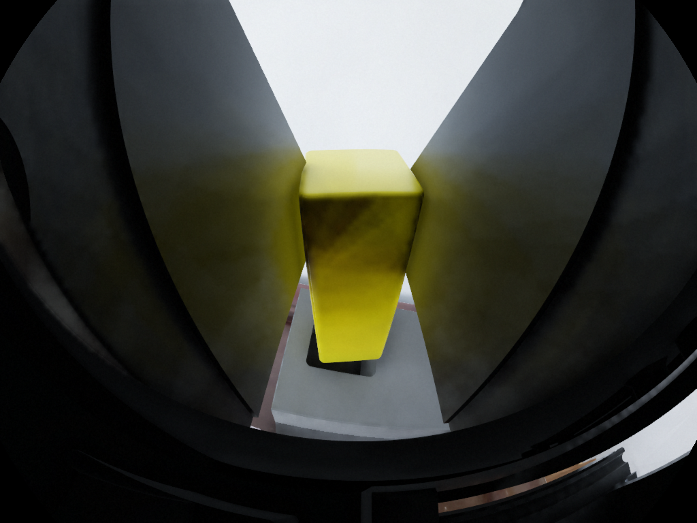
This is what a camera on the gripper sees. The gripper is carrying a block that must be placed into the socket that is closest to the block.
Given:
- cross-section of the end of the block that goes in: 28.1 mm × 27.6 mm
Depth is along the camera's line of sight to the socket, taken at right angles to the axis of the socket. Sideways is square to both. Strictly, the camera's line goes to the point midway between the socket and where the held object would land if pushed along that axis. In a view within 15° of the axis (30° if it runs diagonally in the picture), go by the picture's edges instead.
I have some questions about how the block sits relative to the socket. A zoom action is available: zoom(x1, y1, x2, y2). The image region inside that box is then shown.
zoom(190, 90, 560, 460)
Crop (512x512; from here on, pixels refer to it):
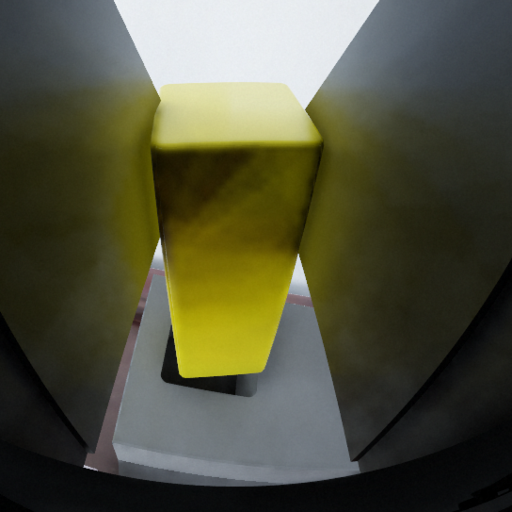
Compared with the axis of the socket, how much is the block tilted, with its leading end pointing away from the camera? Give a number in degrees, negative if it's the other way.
0
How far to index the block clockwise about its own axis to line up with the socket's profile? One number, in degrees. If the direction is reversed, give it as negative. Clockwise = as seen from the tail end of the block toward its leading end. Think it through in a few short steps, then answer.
Across its leading end, its midline runs from (177, 341) to (259, 336)
Matched to the socket, that would run from (178, 334) to (259, 343)
So it's rolled about 11° counterclockwise
Answer: 11
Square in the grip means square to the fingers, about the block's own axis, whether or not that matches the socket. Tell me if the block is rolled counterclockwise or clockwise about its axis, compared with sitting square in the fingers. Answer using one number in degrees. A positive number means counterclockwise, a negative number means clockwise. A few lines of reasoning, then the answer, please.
Across its leading end, its midline runs from (177, 341) to (259, 336)
Square in the fingers, that would run from (177, 337) to (259, 340)
So it's rolled about 7° counterclockwise
Answer: 7
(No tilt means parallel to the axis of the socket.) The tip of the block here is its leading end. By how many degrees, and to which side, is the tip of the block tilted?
11° to the right
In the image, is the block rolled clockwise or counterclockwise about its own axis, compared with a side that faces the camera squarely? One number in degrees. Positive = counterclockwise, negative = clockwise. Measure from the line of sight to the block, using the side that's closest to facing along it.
8
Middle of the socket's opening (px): (214, 346)
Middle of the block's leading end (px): (218, 339)
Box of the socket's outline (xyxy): [159, 297, 261, 398]
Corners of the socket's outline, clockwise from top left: (176, 297), (261, 314), (256, 398), (159, 381)
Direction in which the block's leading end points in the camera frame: [-0.03, 0.71, 0.70]
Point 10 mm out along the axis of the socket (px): (220, 334)
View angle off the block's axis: 30°
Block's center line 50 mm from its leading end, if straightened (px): (264, 245)
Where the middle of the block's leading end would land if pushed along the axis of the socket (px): (215, 346)
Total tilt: 11°
